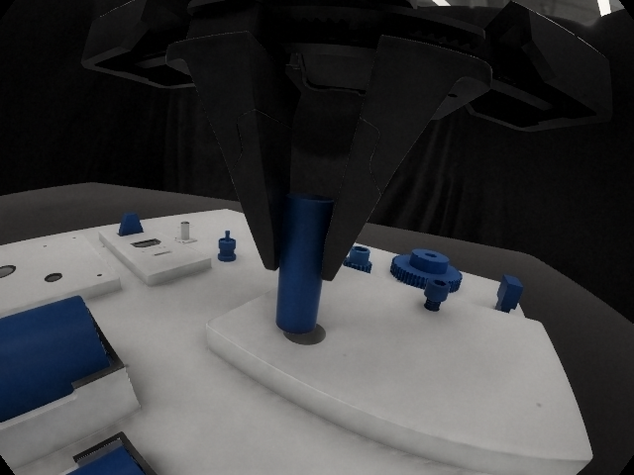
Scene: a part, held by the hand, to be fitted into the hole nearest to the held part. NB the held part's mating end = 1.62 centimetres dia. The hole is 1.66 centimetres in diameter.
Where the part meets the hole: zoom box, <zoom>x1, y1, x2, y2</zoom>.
<zoom>150, 130, 410, 390</zoom>
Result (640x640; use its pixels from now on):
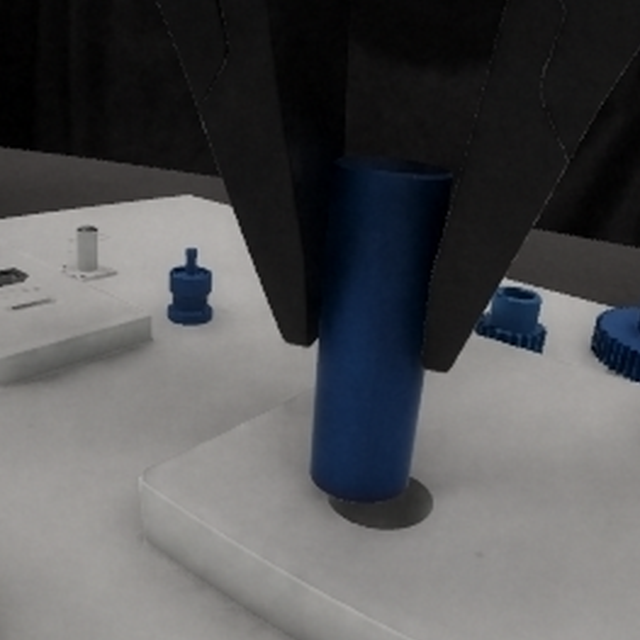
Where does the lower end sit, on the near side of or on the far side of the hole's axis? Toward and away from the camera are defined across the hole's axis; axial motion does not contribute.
Far side
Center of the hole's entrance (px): [380, 496]
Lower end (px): [359, 475]
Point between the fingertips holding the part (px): [361, 350]
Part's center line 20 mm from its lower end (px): [370, 365]
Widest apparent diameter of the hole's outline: 106 px
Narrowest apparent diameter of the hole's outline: 60 px
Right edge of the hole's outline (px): [433, 502]
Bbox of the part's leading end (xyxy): [309, 449, 409, 505]
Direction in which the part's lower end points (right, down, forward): [-0.12, 0.96, 0.27]
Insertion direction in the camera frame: [-0.13, 0.96, 0.25]
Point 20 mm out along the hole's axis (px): [395, 385]
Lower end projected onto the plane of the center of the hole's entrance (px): [358, 484]
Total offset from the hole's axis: 4.6 mm
